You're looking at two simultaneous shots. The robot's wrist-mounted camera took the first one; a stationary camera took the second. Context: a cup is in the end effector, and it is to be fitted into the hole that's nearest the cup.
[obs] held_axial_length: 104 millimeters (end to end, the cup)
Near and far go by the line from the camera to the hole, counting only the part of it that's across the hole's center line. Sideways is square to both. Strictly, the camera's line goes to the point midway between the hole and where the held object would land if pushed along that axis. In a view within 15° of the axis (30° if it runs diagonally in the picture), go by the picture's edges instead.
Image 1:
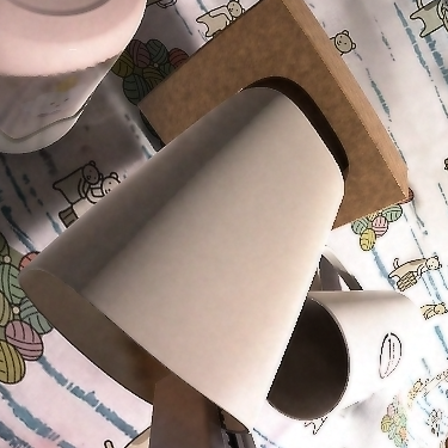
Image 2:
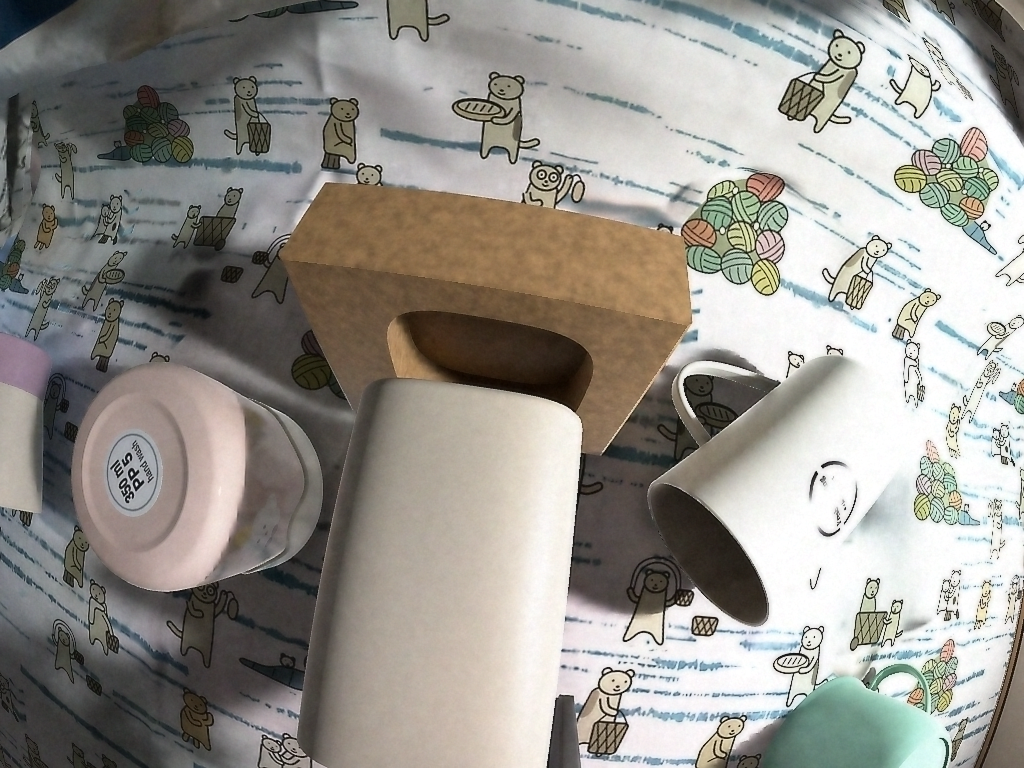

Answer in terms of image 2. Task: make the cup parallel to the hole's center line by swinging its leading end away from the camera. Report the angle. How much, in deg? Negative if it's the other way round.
7.1
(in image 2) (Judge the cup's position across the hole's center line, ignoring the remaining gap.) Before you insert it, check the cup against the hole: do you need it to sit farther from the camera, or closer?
Farther
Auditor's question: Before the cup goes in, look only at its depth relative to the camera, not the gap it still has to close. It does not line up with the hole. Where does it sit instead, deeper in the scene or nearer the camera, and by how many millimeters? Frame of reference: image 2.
Nearer the camera, 4 mm
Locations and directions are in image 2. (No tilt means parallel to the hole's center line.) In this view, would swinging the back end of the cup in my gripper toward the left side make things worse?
No
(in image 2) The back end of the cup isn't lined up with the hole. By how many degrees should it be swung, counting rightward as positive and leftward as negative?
-2.7°
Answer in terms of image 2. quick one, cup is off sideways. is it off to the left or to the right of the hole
to the left
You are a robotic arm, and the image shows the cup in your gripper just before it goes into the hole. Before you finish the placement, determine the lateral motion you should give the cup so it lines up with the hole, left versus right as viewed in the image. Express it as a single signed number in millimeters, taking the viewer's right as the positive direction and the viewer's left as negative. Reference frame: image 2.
+2 mm
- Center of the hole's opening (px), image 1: [270, 153]
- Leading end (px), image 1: [263, 163]
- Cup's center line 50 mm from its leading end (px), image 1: [206, 238]
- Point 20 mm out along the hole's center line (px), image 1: [257, 171]
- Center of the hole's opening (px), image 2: [487, 377]
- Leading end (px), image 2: [473, 419]
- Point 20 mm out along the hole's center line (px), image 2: [475, 430]
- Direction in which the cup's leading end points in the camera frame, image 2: [0.13, -0.92, 0.37]
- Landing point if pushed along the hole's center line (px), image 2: [483, 371]
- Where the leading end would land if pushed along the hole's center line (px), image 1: [275, 147]
